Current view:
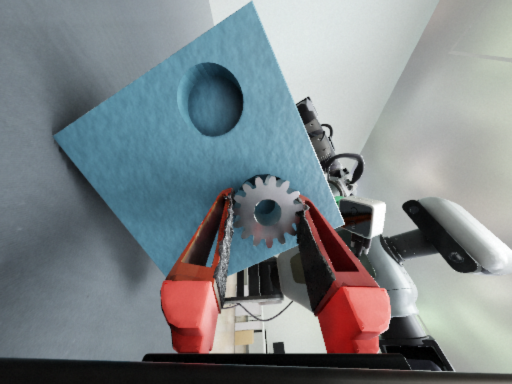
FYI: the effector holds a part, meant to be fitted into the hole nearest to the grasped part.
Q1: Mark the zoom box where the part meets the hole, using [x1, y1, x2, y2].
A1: [210, 150, 310, 250]
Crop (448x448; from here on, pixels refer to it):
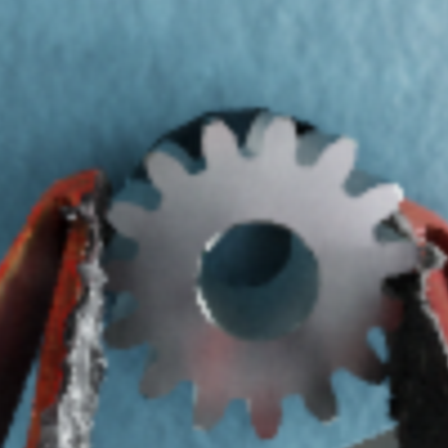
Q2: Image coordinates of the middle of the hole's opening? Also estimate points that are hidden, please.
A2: (243, 234)
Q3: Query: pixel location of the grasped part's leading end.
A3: (245, 242)
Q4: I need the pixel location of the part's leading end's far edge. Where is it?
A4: (266, 365)
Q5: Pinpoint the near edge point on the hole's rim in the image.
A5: (222, 109)
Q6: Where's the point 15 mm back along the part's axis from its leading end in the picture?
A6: (252, 263)
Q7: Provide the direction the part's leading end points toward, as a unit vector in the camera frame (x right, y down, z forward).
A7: [-0.01, -0.11, 0.99]
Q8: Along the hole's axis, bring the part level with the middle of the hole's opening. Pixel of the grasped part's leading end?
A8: (244, 235)
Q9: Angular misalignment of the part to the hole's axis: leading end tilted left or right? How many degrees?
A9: 2° left
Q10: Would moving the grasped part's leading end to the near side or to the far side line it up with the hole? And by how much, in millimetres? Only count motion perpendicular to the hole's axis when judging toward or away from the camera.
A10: 0.2 mm to the near side
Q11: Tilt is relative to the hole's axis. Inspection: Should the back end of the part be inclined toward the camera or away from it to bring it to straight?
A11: The back end should be inclined 7° away from the camera.
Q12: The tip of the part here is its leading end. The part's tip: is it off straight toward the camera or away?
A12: Away, by 7°.
